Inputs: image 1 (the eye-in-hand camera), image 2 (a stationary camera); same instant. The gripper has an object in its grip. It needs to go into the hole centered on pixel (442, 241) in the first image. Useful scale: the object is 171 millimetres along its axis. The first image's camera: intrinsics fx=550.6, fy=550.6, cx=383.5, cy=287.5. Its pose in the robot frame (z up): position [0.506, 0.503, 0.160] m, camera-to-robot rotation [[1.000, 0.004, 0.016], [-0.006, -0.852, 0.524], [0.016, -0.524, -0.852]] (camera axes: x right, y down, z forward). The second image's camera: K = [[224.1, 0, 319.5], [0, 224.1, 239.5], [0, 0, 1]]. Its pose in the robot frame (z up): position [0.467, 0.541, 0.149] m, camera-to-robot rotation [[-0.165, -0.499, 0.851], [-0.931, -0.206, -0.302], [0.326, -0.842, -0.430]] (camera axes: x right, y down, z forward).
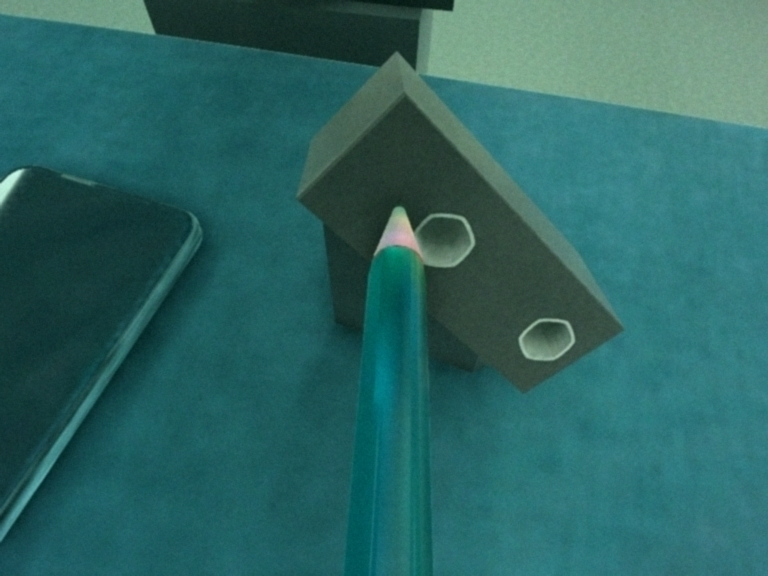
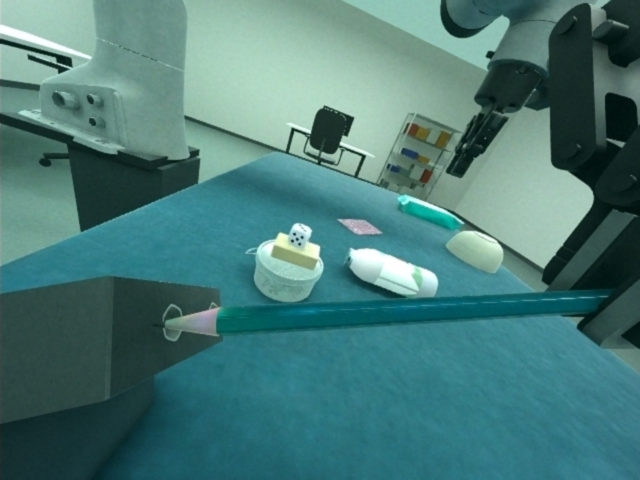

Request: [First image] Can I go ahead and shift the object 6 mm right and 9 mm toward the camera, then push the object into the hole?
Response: Not yet. That move goes the wrong way. Tilt the object's back end 5° right and 8° toward the camera, pivoting on its leading end. Shift the object 6 mm right and 9 mm away from the camera. Then push it straight in.
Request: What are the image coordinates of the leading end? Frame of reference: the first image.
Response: (399, 200)
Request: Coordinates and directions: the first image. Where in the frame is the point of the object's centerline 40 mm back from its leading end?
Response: (392, 424)
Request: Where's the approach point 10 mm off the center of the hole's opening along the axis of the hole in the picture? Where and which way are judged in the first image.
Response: (450, 274)
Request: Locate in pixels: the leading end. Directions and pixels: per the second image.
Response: (153, 324)
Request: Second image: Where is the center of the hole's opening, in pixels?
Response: (173, 322)
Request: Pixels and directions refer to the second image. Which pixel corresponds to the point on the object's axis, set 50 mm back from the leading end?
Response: (352, 314)
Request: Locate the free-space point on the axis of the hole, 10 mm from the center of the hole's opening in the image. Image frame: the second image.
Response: (209, 315)
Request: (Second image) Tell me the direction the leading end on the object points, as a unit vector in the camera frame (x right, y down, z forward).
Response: [-0.99, 0.01, -0.13]
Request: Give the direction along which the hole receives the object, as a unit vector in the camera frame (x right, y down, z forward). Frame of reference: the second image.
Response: [-0.98, 0.16, -0.10]
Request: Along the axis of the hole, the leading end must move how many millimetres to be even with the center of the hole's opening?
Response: 1 mm
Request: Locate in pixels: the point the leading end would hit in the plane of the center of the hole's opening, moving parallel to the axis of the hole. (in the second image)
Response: (148, 325)
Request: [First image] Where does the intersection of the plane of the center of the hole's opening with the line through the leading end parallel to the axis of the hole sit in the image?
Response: (399, 197)
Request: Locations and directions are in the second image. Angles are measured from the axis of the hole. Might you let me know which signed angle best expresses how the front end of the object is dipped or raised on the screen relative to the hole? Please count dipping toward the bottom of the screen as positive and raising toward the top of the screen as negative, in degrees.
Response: -8°
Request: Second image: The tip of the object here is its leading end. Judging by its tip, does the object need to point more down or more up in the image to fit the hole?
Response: down
